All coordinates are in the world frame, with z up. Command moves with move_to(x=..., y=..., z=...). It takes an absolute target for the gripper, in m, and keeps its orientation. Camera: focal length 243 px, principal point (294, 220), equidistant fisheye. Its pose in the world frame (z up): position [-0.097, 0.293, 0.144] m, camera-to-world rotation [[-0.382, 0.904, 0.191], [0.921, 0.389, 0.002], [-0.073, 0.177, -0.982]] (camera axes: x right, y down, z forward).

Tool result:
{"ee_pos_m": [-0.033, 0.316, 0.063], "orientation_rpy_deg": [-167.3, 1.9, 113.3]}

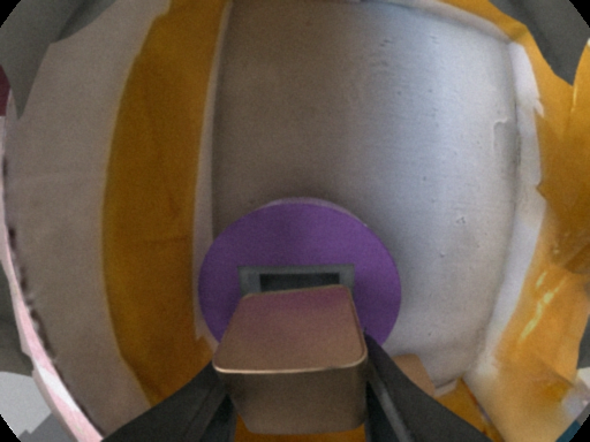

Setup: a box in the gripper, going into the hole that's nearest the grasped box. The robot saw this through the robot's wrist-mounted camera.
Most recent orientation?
[-167.3, 1.9, 113.3]
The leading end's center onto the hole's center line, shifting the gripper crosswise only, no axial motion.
move_to(x=-0.032, y=0.314, z=0.063)
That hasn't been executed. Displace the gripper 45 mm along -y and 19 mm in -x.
move_to(x=-0.052, y=0.271, z=0.063)
